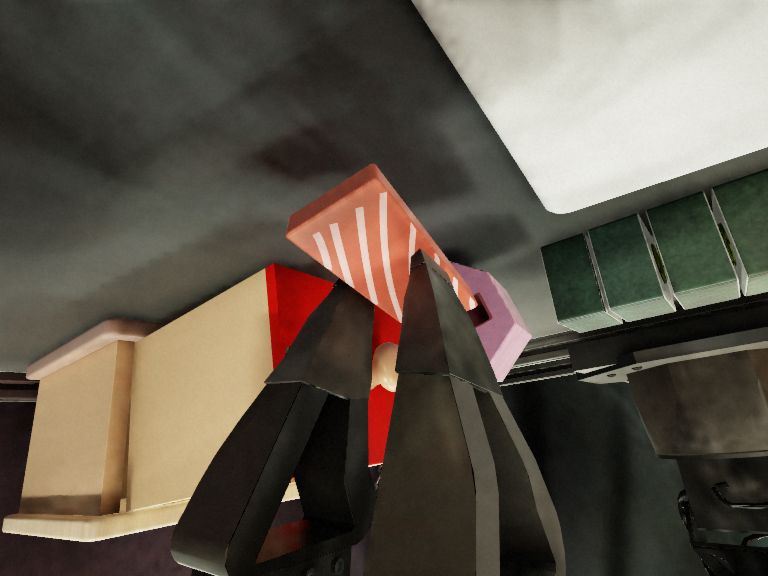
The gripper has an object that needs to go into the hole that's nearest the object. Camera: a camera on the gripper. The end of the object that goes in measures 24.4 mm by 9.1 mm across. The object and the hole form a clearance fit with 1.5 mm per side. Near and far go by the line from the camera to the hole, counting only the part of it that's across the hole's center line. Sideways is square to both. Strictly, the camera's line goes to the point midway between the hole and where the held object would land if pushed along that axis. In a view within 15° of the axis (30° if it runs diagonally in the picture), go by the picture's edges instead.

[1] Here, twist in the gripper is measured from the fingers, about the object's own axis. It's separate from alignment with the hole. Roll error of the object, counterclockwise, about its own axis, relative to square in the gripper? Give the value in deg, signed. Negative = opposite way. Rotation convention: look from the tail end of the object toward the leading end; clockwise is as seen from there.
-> 26

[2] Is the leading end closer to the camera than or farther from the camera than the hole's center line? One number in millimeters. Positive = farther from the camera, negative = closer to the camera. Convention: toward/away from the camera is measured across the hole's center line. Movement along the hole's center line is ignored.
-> -5.6

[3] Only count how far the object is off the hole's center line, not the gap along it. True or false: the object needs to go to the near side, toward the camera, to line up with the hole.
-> False

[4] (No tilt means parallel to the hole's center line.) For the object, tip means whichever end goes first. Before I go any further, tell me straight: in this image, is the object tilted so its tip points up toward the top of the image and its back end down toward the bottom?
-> No

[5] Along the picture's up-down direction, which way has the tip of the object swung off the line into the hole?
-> Downward

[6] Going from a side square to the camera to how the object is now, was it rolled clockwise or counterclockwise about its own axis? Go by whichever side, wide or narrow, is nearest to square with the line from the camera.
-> Clockwise

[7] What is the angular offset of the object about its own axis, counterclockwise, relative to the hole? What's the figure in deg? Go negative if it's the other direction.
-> 0

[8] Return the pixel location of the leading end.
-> (444, 311)

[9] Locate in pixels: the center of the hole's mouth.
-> (455, 321)

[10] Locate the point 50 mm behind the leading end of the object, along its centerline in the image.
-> (384, 253)

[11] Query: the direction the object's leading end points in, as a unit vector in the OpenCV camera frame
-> [0.44, 0.36, 0.82]

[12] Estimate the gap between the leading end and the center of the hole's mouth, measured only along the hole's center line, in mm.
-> 27.6 mm

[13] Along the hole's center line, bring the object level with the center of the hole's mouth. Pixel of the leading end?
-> (467, 325)

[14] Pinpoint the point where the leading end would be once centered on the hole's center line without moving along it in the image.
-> (429, 308)
